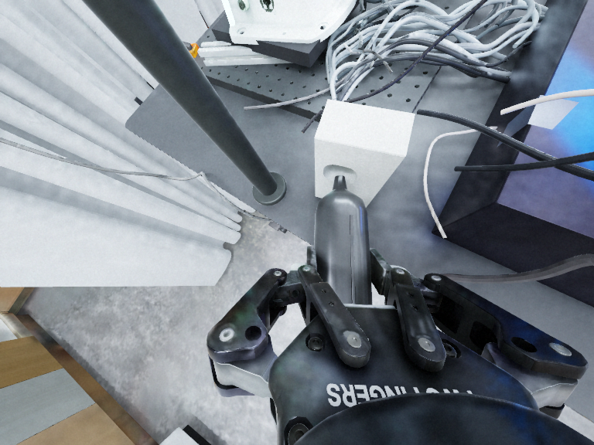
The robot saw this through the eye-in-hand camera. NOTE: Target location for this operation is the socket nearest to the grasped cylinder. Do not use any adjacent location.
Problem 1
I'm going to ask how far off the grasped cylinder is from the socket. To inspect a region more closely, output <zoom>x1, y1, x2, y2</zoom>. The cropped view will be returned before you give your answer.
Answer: <zoom>250, 150, 390, 290</zoom>
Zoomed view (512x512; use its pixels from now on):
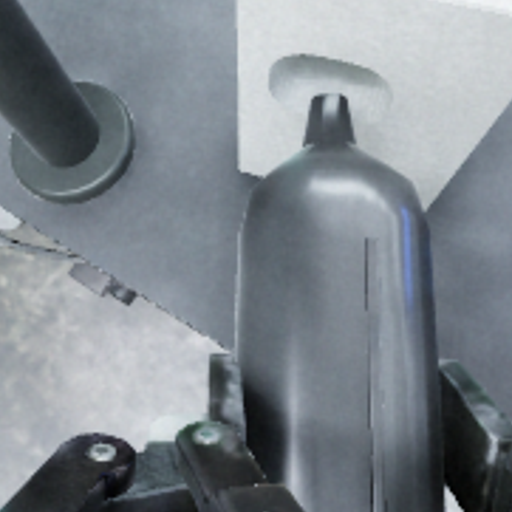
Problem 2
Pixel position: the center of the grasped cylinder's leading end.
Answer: (328, 101)
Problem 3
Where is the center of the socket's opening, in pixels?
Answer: (328, 92)
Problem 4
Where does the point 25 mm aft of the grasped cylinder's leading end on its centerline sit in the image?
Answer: (329, 192)
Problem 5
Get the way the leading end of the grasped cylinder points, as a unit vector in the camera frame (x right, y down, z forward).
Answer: [0.04, -0.98, 0.20]
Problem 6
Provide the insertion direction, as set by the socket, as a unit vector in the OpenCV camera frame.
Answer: [0.31, -0.93, 0.22]
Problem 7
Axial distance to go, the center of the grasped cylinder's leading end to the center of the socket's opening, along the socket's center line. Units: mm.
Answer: 3 mm
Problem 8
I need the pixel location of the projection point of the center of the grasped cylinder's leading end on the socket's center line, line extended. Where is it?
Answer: (325, 101)
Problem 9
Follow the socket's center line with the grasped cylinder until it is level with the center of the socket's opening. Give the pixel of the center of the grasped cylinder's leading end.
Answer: (331, 92)
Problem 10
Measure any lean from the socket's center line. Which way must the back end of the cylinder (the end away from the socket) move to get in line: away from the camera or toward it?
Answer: Toward it
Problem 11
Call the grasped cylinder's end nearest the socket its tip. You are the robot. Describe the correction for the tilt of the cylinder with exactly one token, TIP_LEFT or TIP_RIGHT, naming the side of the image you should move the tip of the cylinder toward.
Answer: TIP_RIGHT
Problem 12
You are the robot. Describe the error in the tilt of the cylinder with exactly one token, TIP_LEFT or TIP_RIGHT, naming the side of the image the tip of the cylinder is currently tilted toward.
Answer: TIP_LEFT
